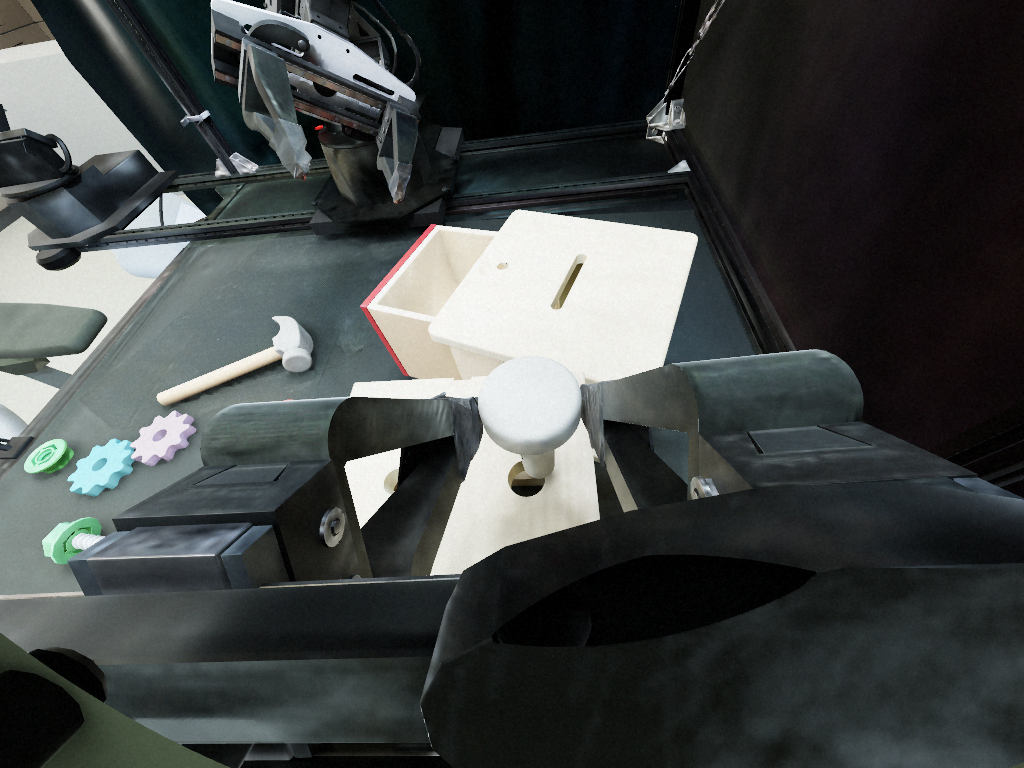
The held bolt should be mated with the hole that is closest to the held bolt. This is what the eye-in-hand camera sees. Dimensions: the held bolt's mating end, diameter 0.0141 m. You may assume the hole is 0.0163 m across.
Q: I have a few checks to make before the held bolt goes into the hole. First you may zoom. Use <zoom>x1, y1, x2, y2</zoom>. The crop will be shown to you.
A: <zoom>480, 410, 600, 530</zoom>
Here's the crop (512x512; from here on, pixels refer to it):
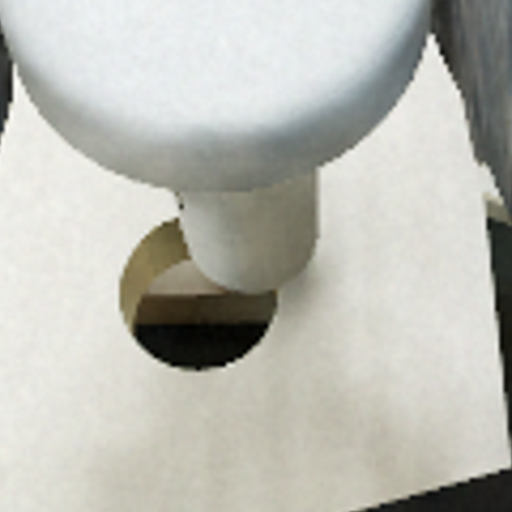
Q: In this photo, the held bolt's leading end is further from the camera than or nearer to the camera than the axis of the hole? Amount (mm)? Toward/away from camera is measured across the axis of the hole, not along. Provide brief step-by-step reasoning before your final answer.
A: Bottom at [252, 231], hole at [198, 290]
Gap along the axis ≈ 0.8 mm
Pushed straight in, it lands at [252, 234]
Its miss has a component of 45.1 px further from the camera
Scale that way ≈ 9.28 px/mm
Offset = 45.1 / 9.28 = 4.9 mm
So: Further, 4.9 mm
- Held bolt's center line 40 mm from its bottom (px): [222, 36]
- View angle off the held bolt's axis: 24°
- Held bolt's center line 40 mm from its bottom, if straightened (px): [223, 43]
